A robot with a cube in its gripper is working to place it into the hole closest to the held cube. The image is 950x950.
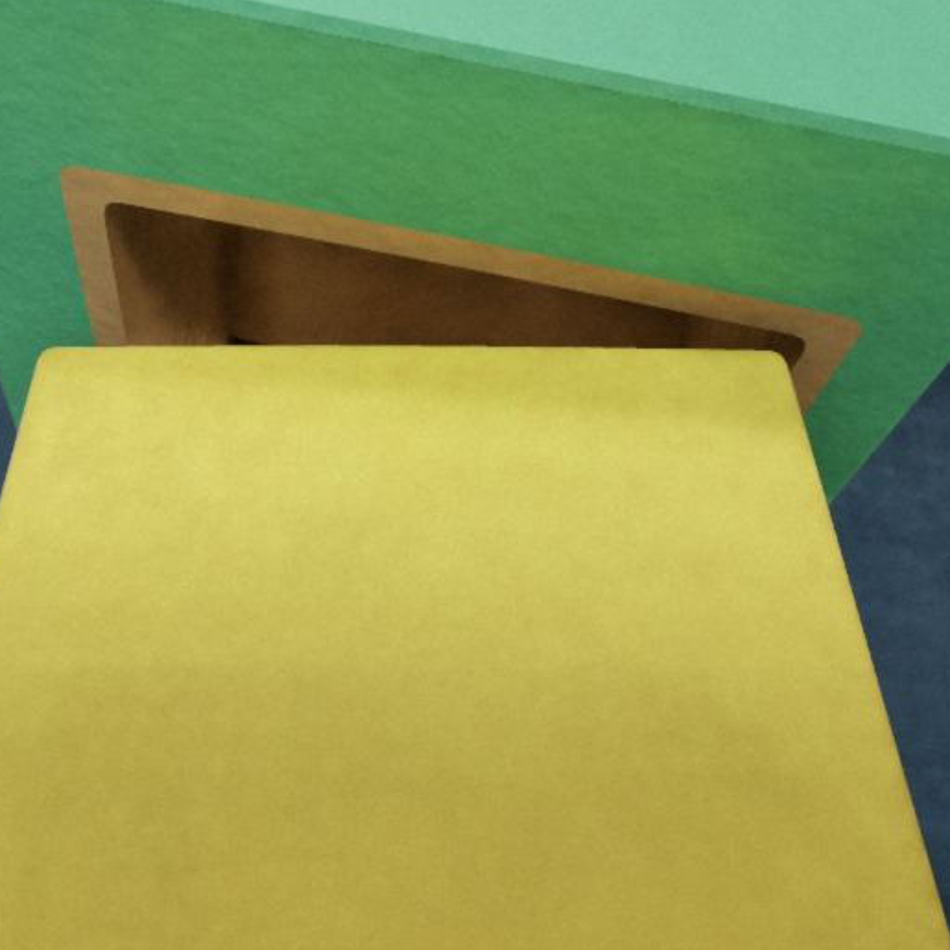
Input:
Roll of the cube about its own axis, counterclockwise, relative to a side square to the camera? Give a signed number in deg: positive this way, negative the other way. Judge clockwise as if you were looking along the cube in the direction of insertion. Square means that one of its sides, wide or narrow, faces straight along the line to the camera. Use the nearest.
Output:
-1
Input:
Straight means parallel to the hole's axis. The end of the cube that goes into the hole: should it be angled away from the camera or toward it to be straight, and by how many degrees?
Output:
Toward the camera, 7°
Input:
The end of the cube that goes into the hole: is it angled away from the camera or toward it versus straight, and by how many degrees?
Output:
Away from the camera, 7°
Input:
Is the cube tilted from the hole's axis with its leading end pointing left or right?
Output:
left
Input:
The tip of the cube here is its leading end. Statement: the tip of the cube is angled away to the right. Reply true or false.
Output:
false
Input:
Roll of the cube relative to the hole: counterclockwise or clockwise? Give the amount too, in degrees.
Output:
counterclockwise, 6°
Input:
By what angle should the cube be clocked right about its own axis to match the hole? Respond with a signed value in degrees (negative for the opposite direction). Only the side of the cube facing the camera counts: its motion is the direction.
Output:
6
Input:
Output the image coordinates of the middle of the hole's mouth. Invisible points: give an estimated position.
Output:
(417, 455)
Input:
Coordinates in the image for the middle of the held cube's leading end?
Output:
(408, 551)
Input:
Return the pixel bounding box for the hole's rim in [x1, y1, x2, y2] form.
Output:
[100, 195, 815, 626]
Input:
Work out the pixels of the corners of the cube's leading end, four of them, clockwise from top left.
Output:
(37, 334), (786, 341), (654, 694), (153, 692)
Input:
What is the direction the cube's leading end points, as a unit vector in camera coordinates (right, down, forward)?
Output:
[-0.01, -0.74, 0.67]
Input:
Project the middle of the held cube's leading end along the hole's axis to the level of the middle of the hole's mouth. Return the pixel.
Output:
(427, 454)
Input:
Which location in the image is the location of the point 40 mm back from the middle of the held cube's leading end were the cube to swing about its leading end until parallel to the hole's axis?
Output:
(337, 921)
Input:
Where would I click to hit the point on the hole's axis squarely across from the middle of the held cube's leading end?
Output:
(398, 551)
